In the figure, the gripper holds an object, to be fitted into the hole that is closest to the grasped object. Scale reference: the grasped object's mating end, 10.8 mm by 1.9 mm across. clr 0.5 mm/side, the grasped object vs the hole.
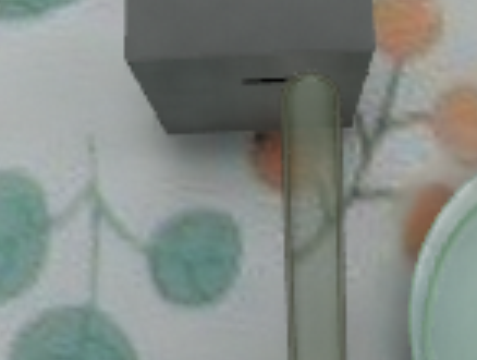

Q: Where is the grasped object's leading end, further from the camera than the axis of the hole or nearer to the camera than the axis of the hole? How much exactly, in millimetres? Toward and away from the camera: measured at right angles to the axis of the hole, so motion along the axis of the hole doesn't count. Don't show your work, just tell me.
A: 5 mm nearer
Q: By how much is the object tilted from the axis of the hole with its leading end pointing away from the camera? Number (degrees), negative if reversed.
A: -1
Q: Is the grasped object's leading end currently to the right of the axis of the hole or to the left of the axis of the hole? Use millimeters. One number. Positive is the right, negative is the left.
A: 6
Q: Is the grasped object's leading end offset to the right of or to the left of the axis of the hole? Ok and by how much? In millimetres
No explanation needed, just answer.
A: 6 mm right
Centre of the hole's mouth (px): (274, 80)
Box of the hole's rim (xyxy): [241, 77, 306, 83]
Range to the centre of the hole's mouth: 16.6 cm
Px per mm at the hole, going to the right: 5.5
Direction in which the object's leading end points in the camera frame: [-0.03, -1.00, 0.02]
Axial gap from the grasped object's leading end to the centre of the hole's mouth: 0 mm
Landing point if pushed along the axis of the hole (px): (309, 71)
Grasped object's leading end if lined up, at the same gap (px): (274, 80)
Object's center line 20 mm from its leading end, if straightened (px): (314, 182)
